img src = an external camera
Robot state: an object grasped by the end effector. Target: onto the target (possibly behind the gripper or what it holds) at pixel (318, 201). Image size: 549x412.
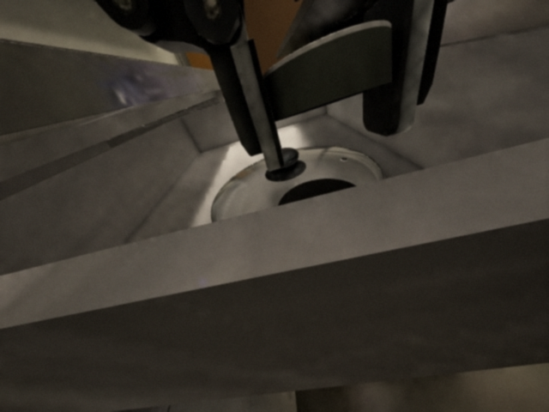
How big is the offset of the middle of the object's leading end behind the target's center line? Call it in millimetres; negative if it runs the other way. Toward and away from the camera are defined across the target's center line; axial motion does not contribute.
+8

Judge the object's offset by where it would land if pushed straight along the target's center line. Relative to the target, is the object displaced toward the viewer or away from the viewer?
Away from the viewer

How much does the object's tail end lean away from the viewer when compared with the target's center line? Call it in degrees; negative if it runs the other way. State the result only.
+12

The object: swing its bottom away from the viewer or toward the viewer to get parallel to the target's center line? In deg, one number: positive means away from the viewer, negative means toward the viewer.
+12

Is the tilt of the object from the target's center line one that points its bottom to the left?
No

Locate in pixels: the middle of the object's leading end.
(324, 105)

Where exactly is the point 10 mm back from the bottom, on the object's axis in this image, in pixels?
(319, 72)

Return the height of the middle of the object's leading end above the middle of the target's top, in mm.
38

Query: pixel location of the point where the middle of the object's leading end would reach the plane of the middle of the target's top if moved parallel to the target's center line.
(331, 190)

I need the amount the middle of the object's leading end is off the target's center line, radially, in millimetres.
10

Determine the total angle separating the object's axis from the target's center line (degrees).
12
